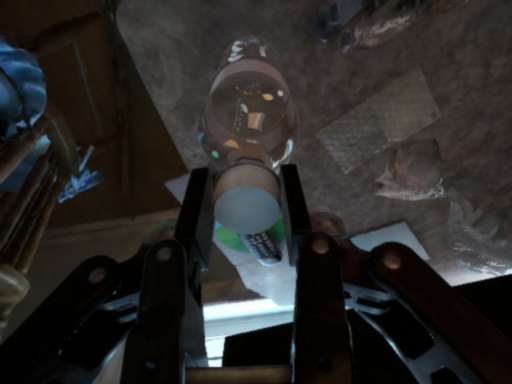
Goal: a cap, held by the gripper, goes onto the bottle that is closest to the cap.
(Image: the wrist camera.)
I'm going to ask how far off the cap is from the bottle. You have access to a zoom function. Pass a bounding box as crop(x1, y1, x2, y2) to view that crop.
crop(170, 100, 300, 230)
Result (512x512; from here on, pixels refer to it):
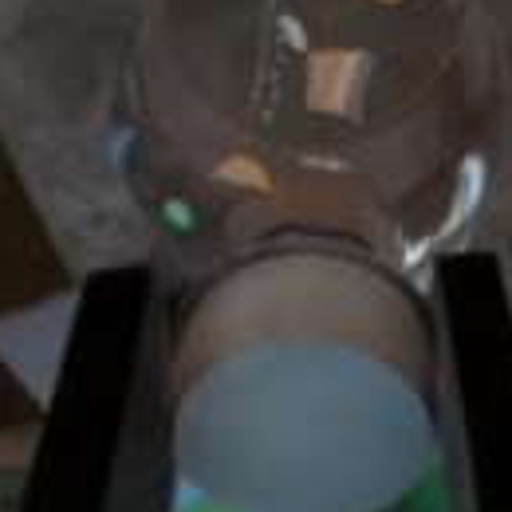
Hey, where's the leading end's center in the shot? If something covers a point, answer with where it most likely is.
(305, 349)
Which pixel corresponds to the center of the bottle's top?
(306, 301)
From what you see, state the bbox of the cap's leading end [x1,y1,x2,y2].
[172, 235, 438, 445]
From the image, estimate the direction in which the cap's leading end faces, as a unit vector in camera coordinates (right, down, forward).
[0.00, -0.63, 0.78]
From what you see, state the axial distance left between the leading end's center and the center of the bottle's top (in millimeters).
13 mm
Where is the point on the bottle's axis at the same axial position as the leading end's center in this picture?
(304, 370)
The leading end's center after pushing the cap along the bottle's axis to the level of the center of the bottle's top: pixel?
(307, 281)
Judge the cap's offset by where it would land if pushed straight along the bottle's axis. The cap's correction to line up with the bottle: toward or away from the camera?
Away
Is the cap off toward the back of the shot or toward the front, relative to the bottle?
Toward the front
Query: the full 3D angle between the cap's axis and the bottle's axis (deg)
1°
